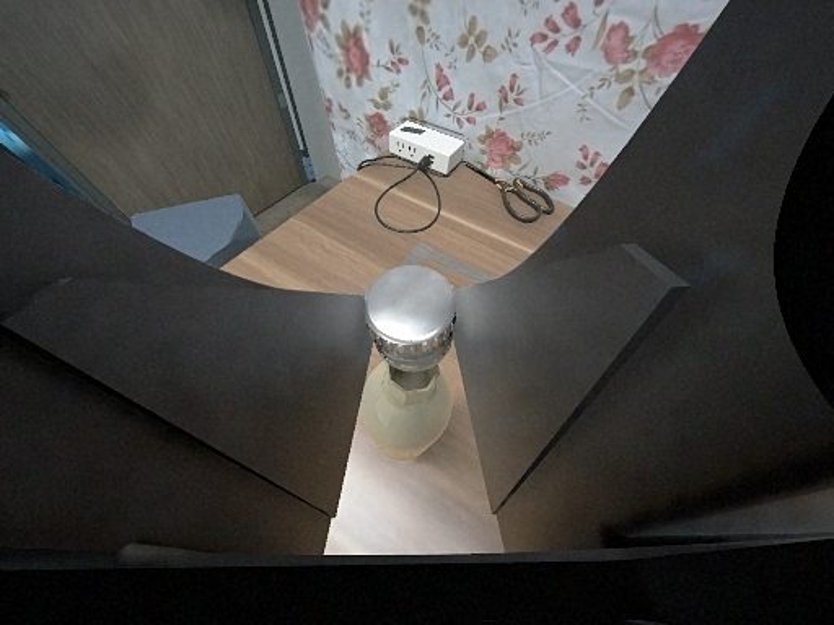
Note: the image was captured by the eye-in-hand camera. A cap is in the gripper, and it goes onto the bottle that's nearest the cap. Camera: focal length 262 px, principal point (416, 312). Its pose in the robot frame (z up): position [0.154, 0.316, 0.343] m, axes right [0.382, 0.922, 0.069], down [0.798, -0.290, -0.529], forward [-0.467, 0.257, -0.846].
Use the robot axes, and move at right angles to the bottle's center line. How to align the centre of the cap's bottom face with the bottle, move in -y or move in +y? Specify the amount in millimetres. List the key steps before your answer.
Move right ≈ 1.3 mm, along [0.49, 0.87, 0.00]
Move away from the camera ≈ -5.5 mm, along [-0.87, 0.49, 0.00]
y: 1.3 × 0.87 + -5.5 × 0.49 = -1.6 mm
So: 1.6 mm -y
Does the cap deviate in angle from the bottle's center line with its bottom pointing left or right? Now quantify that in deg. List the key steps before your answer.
Bottom at (414, 335)
20 mm back along its center line: (410, 312)
If it were straight, that would be at (417, 311)
The difference has a component of 6.0 px left
At about 2.7 px/mm, that's 6.0 / 2.7 = 2.2 mm
Its upper end leans asin(2.2 / 20) = 6° that way, so its bottom points right
So: 6 degrees right
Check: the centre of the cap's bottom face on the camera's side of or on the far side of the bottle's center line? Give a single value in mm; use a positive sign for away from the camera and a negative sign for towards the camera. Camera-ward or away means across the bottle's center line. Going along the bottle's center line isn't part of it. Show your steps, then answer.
Bottom at (414, 335), bottle at (412, 366)
Gap along the axis ≈ 23.0 mm
Pushed straight on, it lands at (411, 356)
Its miss has a component of 10.4 px away from the camera
Scale that way ≈ 1.87 px/mm
Offset = 10.4 / 1.87 = 5.6 mm
So: 5.6
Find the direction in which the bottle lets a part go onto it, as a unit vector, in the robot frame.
[0.00, 0.00, -1.00]
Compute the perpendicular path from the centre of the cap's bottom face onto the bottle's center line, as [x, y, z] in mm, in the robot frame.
[5.5, -1.6, 0.0]
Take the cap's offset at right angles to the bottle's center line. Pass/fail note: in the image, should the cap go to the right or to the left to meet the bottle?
To the right
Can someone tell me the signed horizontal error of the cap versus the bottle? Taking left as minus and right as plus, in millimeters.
-1.3 mm
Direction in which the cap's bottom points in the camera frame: [0.05, 0.50, 0.87]
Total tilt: 7 degrees
